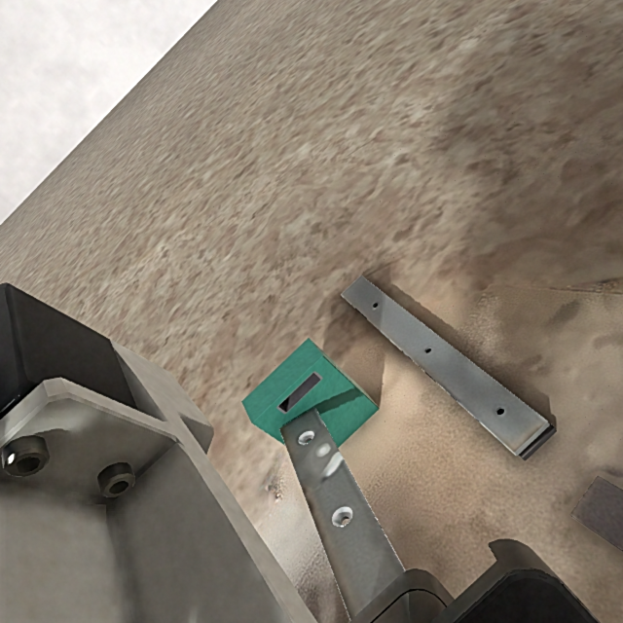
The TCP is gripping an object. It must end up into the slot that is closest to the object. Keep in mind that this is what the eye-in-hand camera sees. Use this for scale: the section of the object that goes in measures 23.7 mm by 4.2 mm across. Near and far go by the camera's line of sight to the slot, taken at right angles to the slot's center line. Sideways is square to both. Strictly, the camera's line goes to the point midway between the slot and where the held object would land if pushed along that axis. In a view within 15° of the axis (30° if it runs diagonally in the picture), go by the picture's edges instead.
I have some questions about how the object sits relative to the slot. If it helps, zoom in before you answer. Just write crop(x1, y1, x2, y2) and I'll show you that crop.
crop(220, 330, 460, 570)
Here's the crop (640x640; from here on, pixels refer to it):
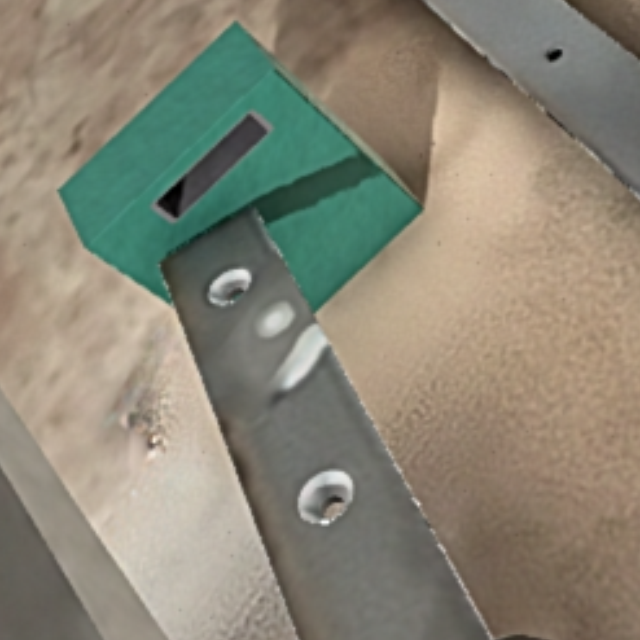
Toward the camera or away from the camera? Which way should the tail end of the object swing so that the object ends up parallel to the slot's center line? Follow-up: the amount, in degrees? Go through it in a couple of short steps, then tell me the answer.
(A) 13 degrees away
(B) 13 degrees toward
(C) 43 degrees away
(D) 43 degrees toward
If it were straight, the object would be seen about 46° from end-on
It's seen about 33° from end-on
Its tail end leans 46 - 33 = 13° toward the camera, so its leading end points away from the camera
So: A
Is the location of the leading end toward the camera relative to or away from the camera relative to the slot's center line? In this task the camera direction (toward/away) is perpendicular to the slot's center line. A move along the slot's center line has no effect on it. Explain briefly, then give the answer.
Leading end at x=209, y=240, slot at x=212, y=167
Gap along the axis ≈ 2.6 mm
Pushed straight in, it lands at x=204, y=232
Its miss has a component of 51.0 px away from the camera
Scale that way ≈ 3.4 px/mm
Offset = 51.0 / 3.4 = 15.0 mm
So: Away
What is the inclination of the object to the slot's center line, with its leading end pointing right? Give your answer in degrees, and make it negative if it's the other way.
3
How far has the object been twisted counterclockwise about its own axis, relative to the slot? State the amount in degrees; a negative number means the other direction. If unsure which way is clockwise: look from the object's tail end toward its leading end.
-15
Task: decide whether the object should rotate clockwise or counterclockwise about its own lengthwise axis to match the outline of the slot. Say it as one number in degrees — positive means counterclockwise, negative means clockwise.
15
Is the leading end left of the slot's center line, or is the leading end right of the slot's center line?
Left
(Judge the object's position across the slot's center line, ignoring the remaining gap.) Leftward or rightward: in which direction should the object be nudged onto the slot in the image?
Rightward
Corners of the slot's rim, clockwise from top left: x=154, y=203, x=249, y=113, x=269, y=131, x=176, y=219
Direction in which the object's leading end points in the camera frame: [-0.26, -0.29, 0.92]
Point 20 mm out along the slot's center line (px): x=251, y=226
